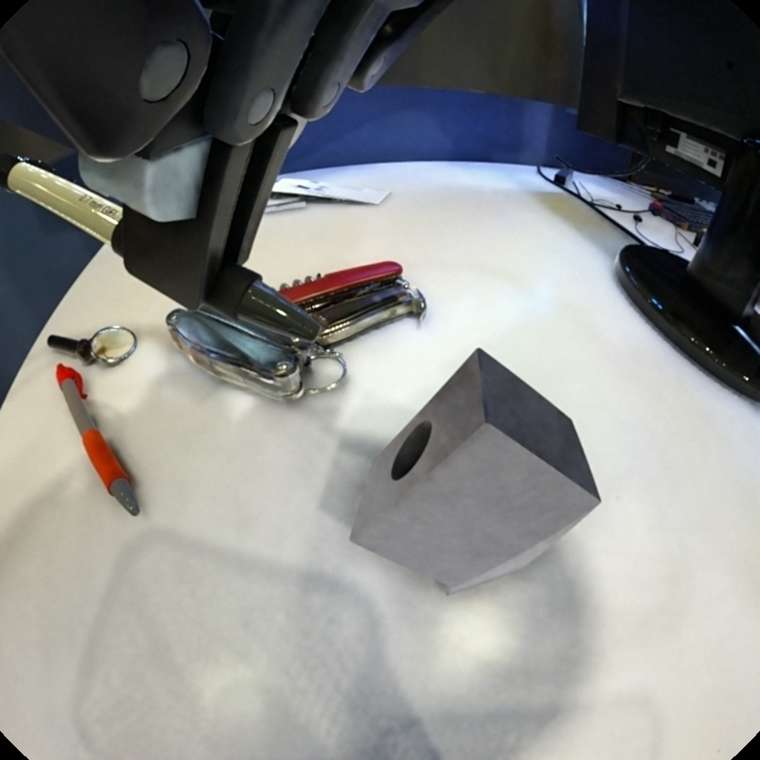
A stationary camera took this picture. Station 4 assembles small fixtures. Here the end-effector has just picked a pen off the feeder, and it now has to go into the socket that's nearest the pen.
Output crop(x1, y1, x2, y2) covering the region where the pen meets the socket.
crop(160, 120, 620, 580)
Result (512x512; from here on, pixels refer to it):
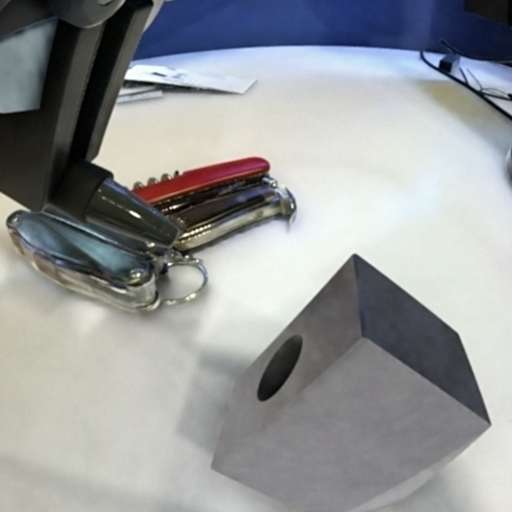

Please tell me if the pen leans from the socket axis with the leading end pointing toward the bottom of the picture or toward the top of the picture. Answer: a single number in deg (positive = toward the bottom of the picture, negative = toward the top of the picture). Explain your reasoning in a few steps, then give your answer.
Leading end at (175, 239)
20 mm back along its center line: (87, 192)
If it were straight, that would be at (91, 185)
The difference has a component of 8.0 px toward the bottom of the picture
At about 5.14 px/mm, that's 8.0 / 5.14 = 1.6 mm
Its rear end leans asin(1.6 / 20) = 5° that way, so its leading end points toward the top of the picture
=> -5

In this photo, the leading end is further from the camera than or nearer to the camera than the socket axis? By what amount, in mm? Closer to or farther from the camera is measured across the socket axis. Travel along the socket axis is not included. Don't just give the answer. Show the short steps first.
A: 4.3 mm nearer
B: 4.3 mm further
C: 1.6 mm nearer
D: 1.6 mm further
Leading end at (175, 239), socket at (279, 367)
Gap along the axis ≈ 32.1 mm
Pushed straight in, it lands at (311, 328)
Its miss has a component of 6.7 px nearer to the camera
Scale that way ≈ 1.57 px/mm
Offset = 6.7 / 1.57 = 4.3 mm
=> A

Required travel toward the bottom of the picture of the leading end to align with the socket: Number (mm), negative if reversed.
+10.5

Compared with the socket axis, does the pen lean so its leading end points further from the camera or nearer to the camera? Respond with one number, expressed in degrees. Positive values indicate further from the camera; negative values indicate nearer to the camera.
0

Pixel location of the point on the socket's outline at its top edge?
(299, 334)

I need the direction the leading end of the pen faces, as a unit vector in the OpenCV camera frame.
[0.87, 0.47, 0.15]

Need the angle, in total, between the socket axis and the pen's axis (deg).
4 degrees
